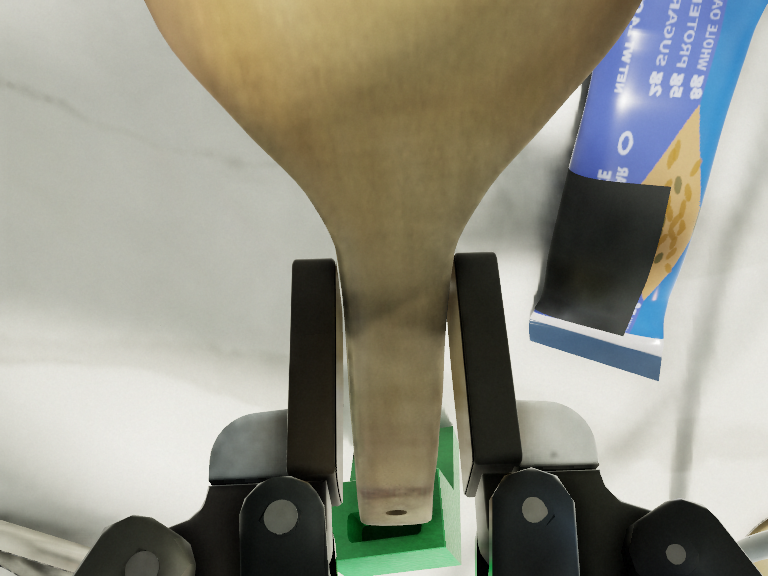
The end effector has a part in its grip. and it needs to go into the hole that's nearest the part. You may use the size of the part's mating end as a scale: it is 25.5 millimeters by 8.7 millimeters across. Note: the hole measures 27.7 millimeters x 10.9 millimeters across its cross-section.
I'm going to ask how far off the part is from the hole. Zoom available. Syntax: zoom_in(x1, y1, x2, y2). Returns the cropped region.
zoom_in(210, 276, 510, 576)
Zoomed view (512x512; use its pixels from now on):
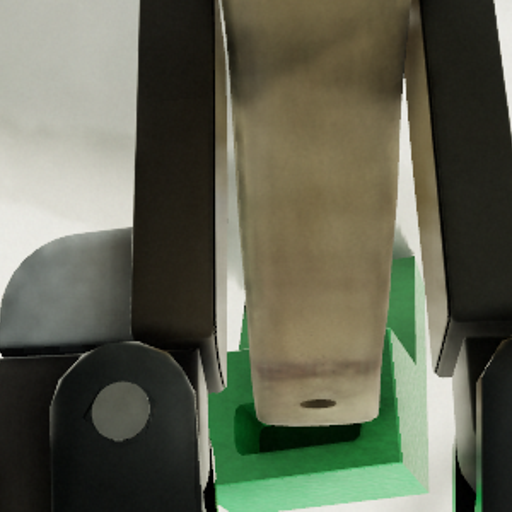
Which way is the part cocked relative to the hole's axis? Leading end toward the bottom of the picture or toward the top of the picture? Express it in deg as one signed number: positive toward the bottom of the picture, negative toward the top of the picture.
-2
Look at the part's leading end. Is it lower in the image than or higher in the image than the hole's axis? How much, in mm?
2.6 mm higher
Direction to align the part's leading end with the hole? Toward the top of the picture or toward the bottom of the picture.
down
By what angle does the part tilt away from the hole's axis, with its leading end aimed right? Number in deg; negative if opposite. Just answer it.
-15
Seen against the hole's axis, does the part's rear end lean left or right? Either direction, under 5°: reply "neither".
right
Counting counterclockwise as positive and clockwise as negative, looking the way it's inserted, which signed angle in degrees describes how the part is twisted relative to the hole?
-2°
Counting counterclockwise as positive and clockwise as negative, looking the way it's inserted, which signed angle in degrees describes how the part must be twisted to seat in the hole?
2°
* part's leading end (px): [319, 406]
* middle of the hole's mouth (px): [296, 422]
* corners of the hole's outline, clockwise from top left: [233, 405], [358, 387], [362, 439], [235, 456]
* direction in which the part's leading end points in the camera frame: [0.02, 0.51, 0.86]
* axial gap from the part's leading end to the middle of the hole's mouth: 1.1 mm
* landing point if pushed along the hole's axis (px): [320, 407]
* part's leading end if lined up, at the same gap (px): [295, 420]
